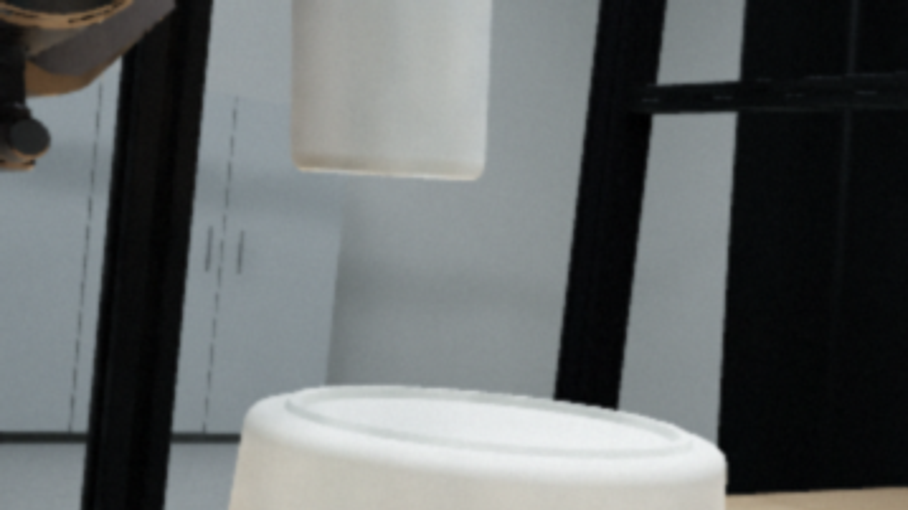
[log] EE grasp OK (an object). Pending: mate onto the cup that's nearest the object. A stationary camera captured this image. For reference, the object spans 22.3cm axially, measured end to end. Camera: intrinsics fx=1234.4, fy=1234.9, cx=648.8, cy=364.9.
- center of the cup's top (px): (493, 425)
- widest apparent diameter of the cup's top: 481 px
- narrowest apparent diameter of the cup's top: 63 px
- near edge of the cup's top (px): (503, 464)
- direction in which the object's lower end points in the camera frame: [-0.06, 0.99, 0.14]
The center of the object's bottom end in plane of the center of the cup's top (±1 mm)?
no
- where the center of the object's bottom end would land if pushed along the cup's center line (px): (364, 420)
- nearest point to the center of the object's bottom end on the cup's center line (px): (517, 194)
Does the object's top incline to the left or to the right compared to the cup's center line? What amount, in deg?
left, 3.9°
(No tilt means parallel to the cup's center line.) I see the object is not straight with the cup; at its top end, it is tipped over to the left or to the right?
It is tipped to the left.
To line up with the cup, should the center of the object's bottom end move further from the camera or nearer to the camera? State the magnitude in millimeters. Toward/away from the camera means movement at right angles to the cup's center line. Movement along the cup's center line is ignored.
Can't tell exactly from this view: somewhere between 3.0 mm further and 14.0 mm further. I'd look again from closer, or from another side.
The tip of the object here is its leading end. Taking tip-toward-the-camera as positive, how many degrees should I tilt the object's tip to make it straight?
3.8 degrees
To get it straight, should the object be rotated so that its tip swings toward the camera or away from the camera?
Toward the camera
